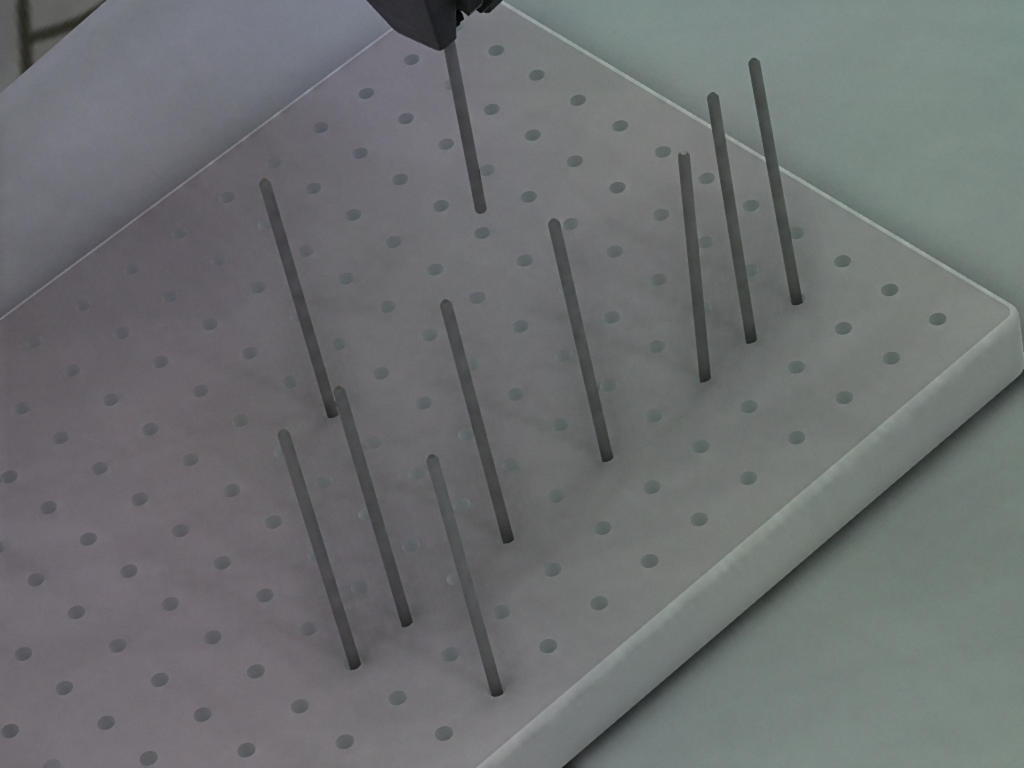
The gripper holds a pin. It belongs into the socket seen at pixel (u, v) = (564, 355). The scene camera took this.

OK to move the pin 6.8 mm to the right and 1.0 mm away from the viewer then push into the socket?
Not yet. Swing the pin's back end 14° away from the viewer, pivoting on its bottom. Then make that move, and slide it straight in.
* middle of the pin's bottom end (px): [481, 211]
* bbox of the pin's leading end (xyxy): [475, 206, 487, 216]
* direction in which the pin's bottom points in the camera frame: [0.10, 0.51, 0.86]
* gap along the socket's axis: 32.7 mm
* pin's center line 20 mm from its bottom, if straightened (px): [455, 106]
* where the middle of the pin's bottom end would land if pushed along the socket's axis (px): [520, 371]
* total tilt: 14°
